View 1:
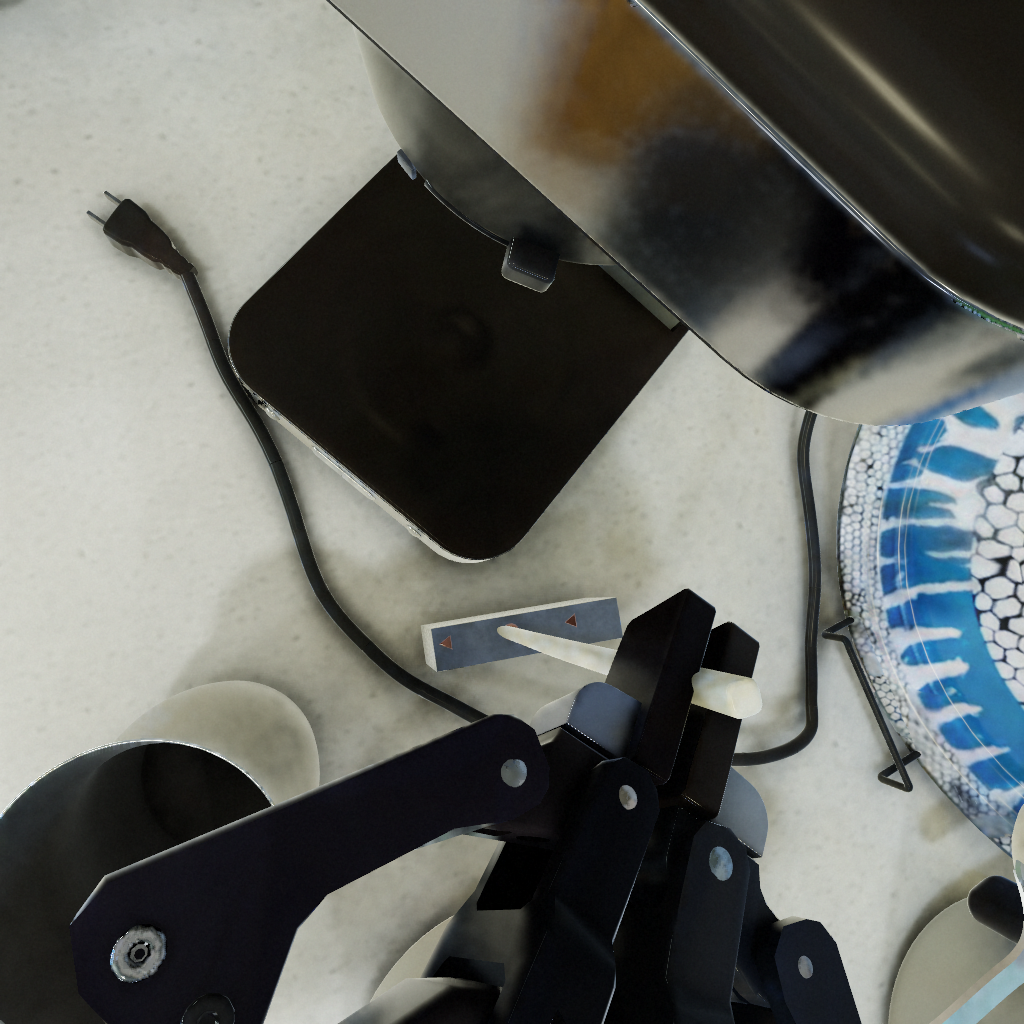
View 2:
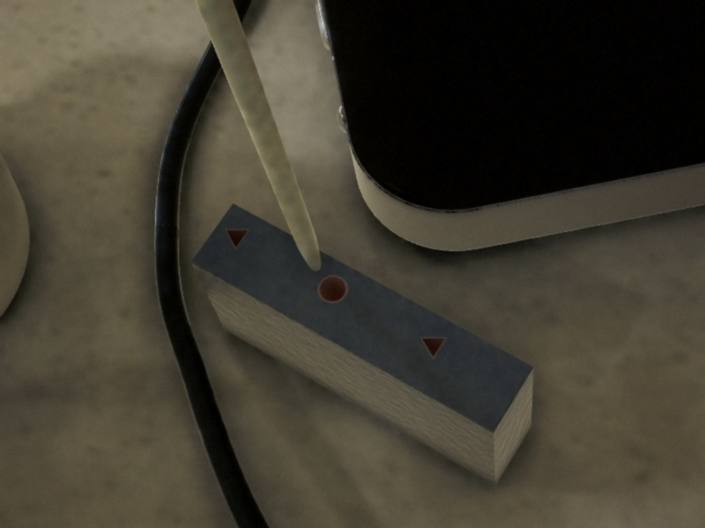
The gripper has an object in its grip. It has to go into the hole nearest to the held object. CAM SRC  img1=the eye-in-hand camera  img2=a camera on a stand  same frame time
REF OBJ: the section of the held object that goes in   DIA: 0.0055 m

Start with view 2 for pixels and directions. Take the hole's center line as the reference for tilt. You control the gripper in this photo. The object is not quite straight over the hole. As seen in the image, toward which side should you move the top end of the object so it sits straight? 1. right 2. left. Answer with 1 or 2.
1

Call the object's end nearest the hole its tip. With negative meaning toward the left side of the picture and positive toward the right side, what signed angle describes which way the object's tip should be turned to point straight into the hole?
-2°

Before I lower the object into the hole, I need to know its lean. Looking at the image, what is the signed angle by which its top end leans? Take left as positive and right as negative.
2°

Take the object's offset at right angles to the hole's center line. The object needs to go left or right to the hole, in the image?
Right

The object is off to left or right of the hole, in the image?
Left

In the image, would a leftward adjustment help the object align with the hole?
No

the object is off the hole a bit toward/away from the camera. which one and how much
away, 5.8 mm

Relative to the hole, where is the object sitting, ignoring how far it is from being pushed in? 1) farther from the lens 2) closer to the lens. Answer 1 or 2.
1
